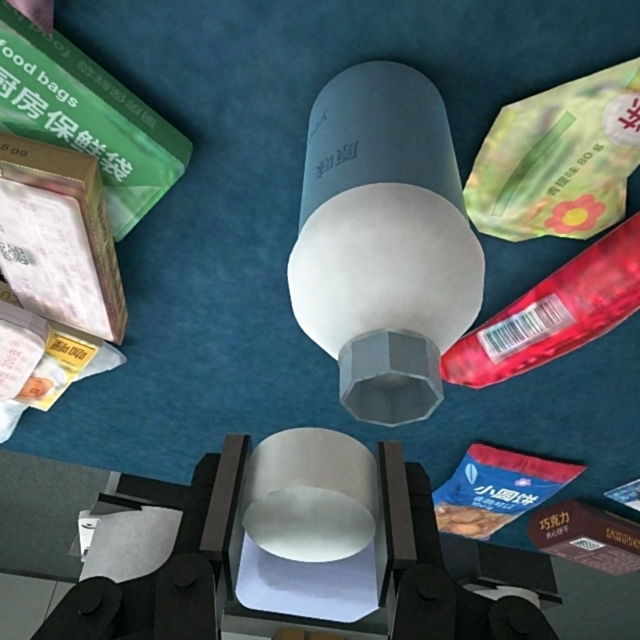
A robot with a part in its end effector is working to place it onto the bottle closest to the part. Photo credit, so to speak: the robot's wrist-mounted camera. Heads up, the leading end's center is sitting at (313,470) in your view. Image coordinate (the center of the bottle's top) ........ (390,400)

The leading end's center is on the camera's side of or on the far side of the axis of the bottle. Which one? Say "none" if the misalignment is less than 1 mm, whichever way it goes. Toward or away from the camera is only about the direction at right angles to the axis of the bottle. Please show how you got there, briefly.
Leading end at (313,470), bottle at (390,400)
Gap along the axis ≈ 20.0 mm
Pushed straight on, it lands at (316,409)
Its miss has a component of 10.2 px away from the camera
Scale that way ≈ 1.82 px/mm
Offset = 10.2 / 1.82 = 5.6 mm
Answer: far side
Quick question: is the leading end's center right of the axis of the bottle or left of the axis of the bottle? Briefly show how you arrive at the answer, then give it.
Leading end at (313,470), bottle at (390,400)
Gap along the axis ≈ 20.0 mm
Pushed straight on, it lands at (316,409)
Its miss has a component of 74.6 px left
Scale that way ≈ 3.34 px/mm
Offset = 74.6 / 3.34 = 22.3 mm
Answer: left
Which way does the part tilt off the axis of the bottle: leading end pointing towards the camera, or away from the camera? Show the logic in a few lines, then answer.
Leading end at (313,470)
10 mm back along its center line: (310,501)
If it were straight, that would be at (311,505)
The difference has a component of 2.9 px towards the camera
At about 1.56 px/mm, that's 2.9 / 1.56 = 1.9 mm
Its back end leans asin(1.9 / 10) = 11° that way, so its leading end points away from the camera
Answer: away
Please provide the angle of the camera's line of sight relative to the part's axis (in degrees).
53°
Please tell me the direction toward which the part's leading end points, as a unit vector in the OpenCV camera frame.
[0.05, -0.61, 0.79]
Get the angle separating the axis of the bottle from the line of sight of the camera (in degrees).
57°
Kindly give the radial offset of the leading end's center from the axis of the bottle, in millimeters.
23.0 mm
